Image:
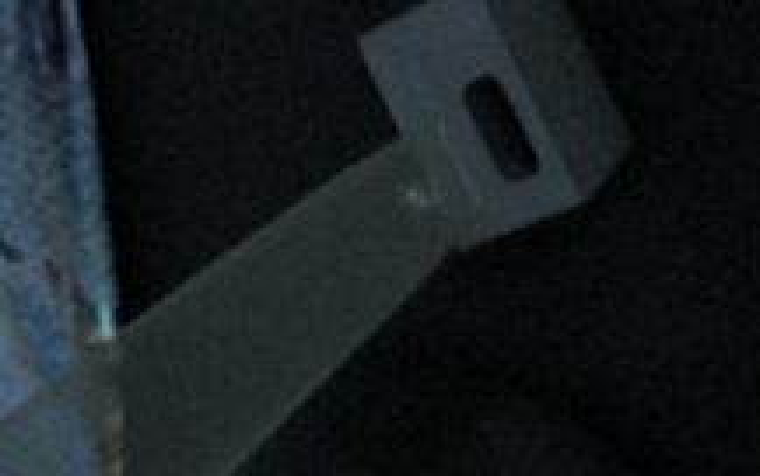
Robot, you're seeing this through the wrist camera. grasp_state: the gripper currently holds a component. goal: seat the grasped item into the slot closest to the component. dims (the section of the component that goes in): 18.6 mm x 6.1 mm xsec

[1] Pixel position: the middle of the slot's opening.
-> [500, 129]
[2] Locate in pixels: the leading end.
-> [452, 169]
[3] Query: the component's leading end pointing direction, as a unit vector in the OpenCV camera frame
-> [0.41, -0.23, 0.88]
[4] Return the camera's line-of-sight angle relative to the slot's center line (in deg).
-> 21°
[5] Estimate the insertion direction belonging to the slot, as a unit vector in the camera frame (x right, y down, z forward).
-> [0.47, -0.28, 0.84]
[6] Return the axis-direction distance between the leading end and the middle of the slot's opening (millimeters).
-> 19.2 mm
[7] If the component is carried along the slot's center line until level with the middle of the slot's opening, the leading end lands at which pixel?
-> [487, 141]
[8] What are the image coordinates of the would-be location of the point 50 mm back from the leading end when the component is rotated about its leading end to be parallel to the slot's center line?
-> [324, 270]
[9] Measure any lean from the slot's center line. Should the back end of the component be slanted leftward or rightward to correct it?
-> It should be slanted leftward.
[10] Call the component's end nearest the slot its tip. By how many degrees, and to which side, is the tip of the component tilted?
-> 4° to the left
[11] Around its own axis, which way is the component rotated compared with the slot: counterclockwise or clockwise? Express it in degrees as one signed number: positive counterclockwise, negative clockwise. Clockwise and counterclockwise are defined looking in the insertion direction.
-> -1
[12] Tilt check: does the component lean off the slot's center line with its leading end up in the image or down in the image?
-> Down
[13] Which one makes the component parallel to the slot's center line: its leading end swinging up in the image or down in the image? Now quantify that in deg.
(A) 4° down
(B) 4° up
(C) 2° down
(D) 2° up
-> B
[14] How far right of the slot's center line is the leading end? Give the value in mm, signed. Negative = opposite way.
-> -2.3
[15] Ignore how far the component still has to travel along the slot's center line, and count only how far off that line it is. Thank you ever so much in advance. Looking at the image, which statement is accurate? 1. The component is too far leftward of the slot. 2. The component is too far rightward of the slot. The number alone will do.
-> 1
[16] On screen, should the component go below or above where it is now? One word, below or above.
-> above
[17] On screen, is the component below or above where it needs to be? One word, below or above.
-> below
